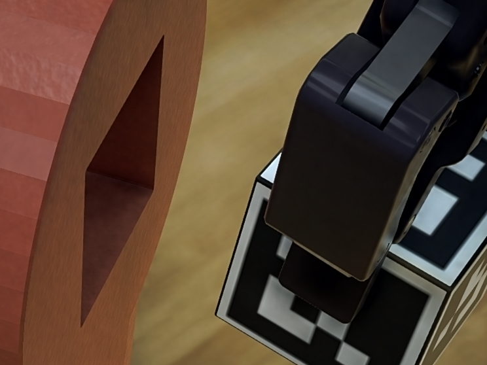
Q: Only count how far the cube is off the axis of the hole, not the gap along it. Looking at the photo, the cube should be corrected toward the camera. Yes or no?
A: Yes
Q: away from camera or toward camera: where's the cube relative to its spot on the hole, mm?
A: away from camera, 8.7 mm
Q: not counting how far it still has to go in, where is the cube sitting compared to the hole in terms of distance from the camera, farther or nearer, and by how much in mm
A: farther, 8.7 mm
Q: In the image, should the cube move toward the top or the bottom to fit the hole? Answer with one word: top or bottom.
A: bottom
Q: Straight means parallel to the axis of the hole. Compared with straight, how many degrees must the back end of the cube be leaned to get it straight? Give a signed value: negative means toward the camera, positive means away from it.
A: +4°
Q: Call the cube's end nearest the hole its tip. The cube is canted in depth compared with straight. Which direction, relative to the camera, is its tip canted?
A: Away from the camera
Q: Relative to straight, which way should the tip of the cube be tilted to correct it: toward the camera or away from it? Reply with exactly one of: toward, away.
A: toward
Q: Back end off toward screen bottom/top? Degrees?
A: Toward screen bottom, 14°
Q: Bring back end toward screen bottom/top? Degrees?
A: Toward screen top, 14°
